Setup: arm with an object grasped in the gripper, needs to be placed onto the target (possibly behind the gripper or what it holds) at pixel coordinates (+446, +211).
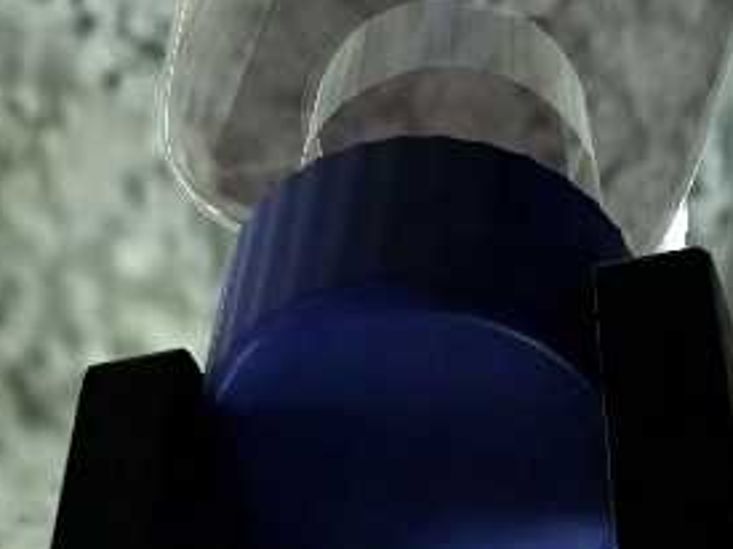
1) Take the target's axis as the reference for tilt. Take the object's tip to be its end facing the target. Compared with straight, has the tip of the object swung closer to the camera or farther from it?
closer
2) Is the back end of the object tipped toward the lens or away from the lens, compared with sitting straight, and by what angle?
Away from the lens, 12.0°
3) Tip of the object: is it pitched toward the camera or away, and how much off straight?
Toward, 12.0°
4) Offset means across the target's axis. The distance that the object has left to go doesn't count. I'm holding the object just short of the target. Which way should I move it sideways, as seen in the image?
Right.
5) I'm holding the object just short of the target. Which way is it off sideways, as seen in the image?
Left.
